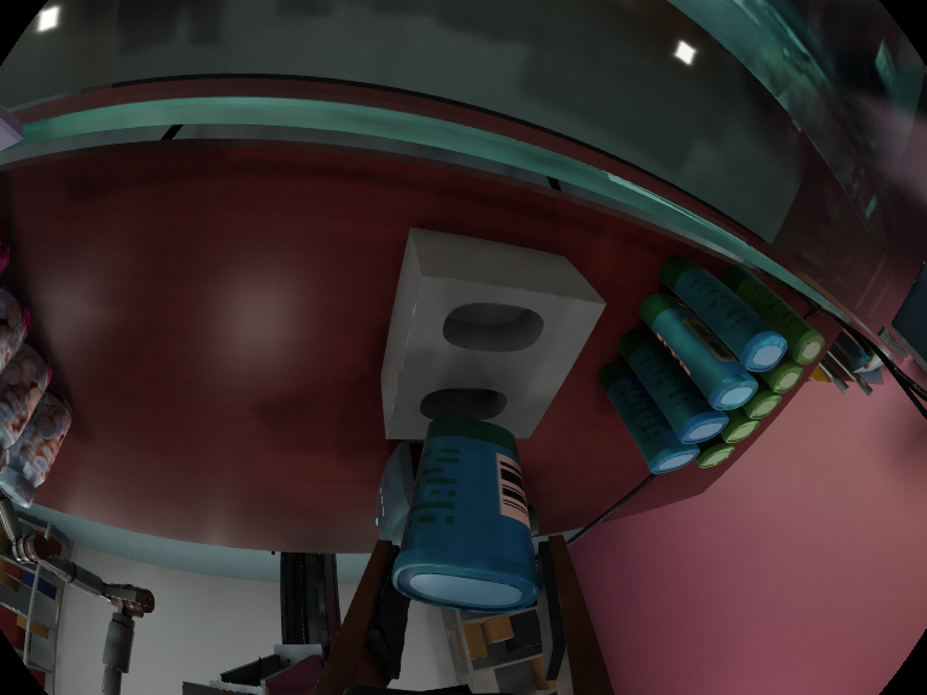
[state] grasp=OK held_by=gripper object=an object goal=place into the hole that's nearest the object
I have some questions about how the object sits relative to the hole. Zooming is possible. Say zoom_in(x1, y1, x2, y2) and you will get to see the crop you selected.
zoom_in(270, 270, 630, 630)
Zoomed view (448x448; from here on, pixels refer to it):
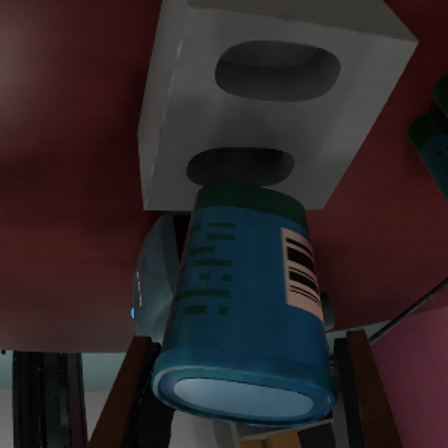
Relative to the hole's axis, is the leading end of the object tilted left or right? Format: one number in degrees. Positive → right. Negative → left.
8.9
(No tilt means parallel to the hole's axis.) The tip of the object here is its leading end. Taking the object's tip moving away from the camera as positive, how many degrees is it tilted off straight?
24.8°
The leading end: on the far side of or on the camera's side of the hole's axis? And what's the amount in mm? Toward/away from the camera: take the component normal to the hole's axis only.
Far side, 6 mm
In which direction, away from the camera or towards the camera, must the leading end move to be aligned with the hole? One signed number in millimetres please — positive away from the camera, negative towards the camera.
-6
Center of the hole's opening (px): (242, 168)
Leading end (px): (250, 212)
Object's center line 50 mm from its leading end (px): (247, 315)
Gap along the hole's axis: 15 mm
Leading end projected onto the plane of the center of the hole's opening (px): (241, 179)
